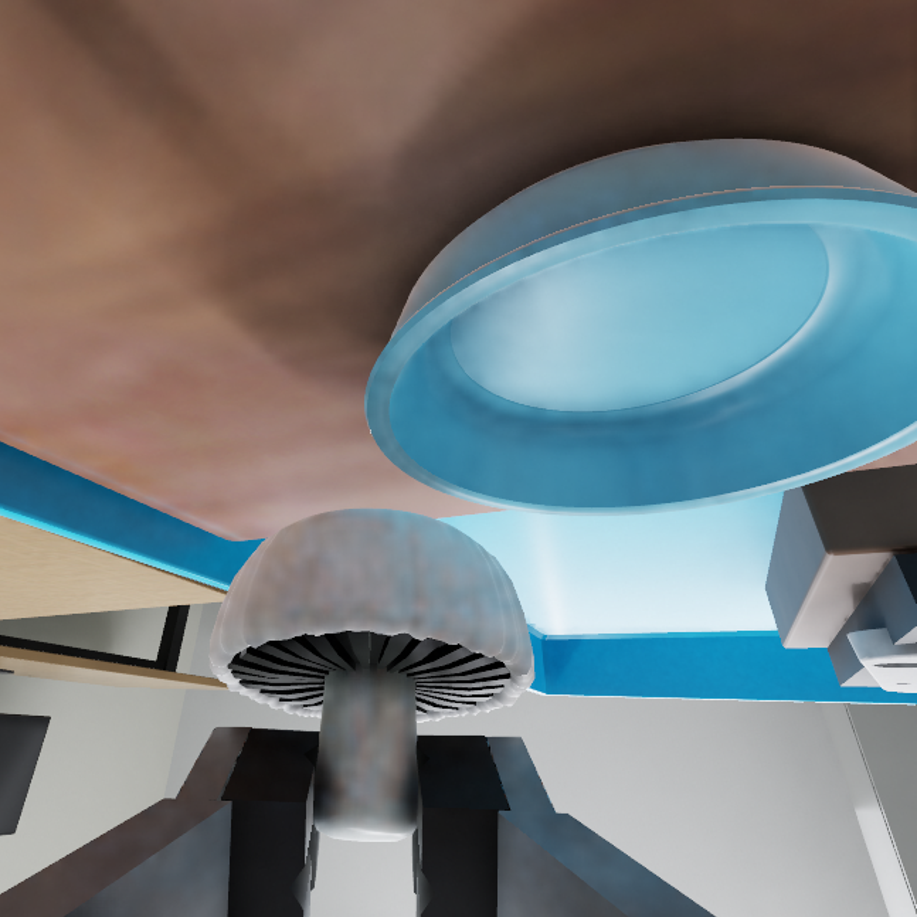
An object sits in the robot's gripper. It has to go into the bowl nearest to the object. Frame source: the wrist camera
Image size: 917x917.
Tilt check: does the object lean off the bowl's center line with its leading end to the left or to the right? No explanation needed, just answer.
left
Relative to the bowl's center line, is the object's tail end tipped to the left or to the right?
right
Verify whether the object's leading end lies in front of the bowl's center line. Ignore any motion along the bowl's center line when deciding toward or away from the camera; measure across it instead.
no
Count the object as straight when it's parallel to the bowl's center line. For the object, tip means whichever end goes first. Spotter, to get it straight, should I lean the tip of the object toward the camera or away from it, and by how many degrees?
Toward the camera, 10.5°
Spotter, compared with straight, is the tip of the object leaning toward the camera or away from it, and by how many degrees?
Away from the camera, 10.5°
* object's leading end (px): [374, 558]
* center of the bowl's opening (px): [641, 424]
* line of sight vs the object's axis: 64.3°
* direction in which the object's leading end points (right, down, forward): [0.04, -0.73, 0.68]
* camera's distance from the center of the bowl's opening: 8.1 cm
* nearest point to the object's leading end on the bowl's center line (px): [661, 510]
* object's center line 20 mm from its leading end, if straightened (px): [367, 697]
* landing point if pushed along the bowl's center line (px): [378, 490]
